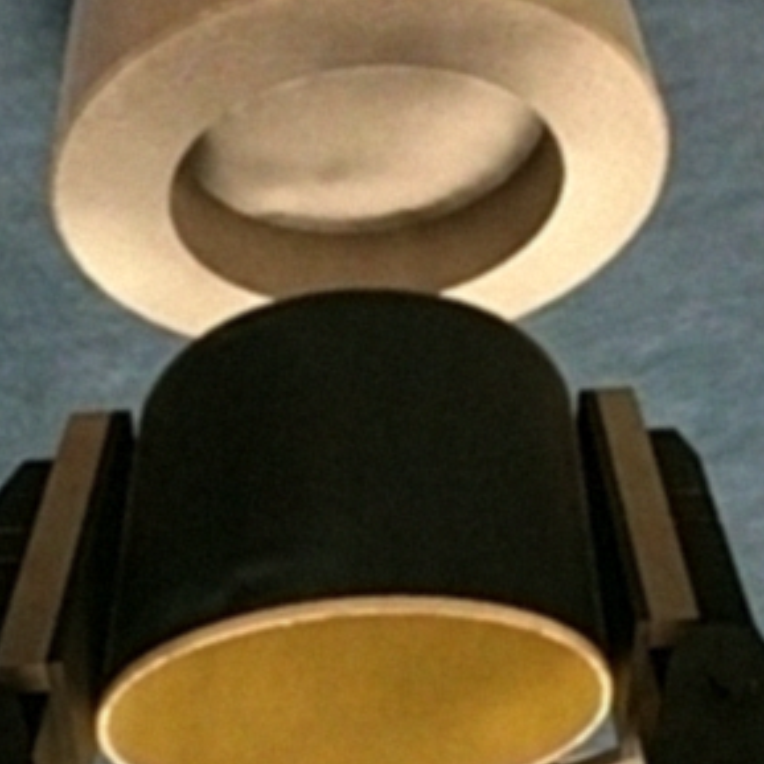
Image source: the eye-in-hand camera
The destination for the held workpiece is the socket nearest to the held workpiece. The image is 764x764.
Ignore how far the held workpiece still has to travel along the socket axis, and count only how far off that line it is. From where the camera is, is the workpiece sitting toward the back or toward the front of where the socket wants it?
back
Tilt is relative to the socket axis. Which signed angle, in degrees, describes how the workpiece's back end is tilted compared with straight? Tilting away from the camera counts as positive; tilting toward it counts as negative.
-4°
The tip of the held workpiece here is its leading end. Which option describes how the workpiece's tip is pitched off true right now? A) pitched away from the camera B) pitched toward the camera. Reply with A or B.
A
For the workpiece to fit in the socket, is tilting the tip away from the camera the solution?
No
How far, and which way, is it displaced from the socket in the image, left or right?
4 mm left
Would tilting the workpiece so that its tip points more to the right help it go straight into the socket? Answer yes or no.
no
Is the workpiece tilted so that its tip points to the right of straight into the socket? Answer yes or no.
yes
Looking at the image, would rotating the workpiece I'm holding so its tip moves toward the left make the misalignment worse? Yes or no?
No
